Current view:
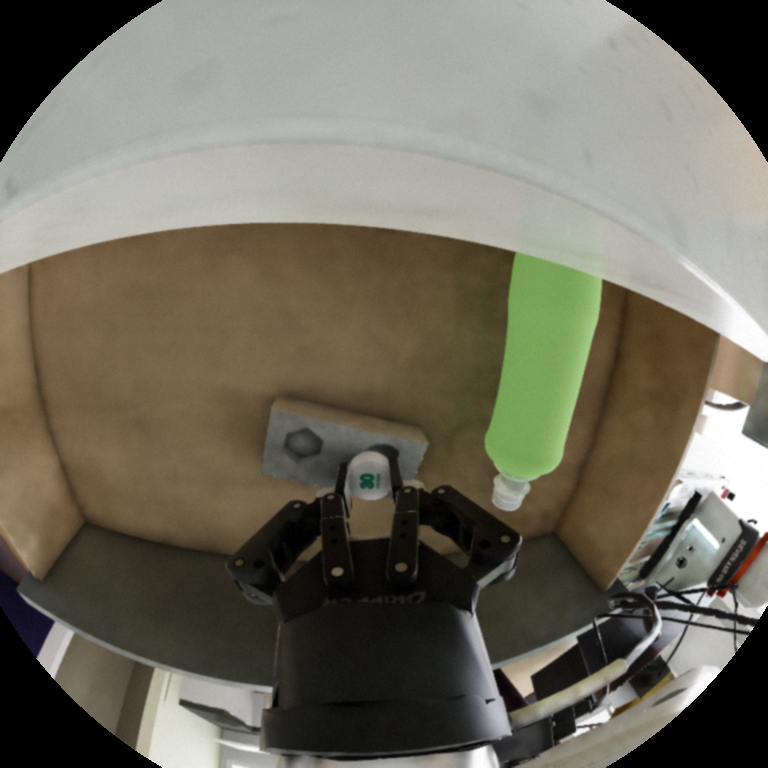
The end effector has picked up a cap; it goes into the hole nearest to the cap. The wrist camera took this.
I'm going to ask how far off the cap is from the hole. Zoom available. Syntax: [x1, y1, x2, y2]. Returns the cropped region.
[300, 390, 420, 510]
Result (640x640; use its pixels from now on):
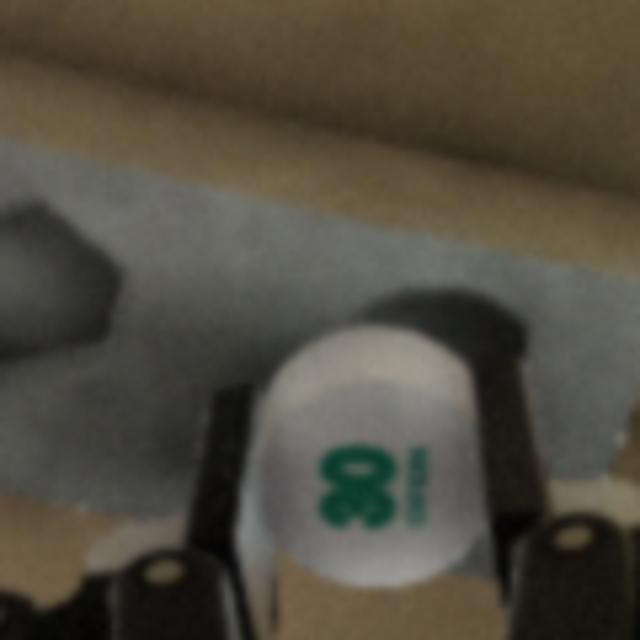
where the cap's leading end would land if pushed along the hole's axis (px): [370, 409]
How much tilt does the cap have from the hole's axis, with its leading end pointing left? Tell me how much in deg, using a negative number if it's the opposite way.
-4
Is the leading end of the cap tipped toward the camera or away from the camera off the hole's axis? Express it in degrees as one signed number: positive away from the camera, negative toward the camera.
8
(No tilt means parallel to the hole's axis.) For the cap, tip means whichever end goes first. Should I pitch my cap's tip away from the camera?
No.
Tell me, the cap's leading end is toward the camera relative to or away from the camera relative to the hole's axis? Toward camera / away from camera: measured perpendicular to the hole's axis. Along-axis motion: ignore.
away
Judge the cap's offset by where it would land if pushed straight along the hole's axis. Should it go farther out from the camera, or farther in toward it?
Farther in toward the camera, 1.6 mm.
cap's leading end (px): [374, 430]
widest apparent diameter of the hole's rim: 235 px
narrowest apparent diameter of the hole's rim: 193 px
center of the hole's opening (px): [425, 387]
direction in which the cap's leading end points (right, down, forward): [-0.06, -0.18, 0.98]
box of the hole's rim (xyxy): [308, 286, 540, 481]
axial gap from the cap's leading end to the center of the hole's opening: 5.0 mm
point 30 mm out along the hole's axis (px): [460, 522]
